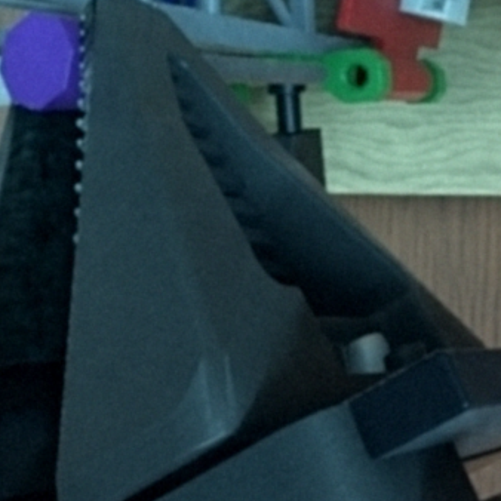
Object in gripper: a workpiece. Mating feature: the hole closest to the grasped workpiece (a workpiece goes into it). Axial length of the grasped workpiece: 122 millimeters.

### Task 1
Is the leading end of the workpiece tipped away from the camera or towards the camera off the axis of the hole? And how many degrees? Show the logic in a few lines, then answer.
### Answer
If it were straight, the workpiece would be seen about 23° from end-on
It's seen about 23° from end-on
Its tail end leans 23 - 23 = 0°
So: 0°

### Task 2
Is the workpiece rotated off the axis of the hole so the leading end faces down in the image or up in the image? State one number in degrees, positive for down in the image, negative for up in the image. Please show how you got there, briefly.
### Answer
Leading end at (325, 73)
50 mm back along its center line: (244, 70)
If it were straight, that would be at (243, 66)
The difference has a component of 3.7 px down in the image
At about 4.23 px/mm, that's 3.7 / 4.23 = 0.9 mm
Its tail end leans asin(0.9 / 50) = 1° that way, so its leading end points up in the image
So: -1

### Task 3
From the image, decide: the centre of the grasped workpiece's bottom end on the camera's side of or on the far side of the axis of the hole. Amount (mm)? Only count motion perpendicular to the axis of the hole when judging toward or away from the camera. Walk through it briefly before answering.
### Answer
Leading end at (325, 73), hole at (354, 75)
Gap along the axis ≈ 11.4 mm
Pushed straight in, it lands at (340, 75)
Its miss has a component of 13.9 px away from the camera
Scale that way ≈ 3.09 px/mm
Offset = 13.9 / 3.09 = 4.5 mm
So: Far side, 4.5 mm
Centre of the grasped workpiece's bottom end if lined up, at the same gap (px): (340, 74)
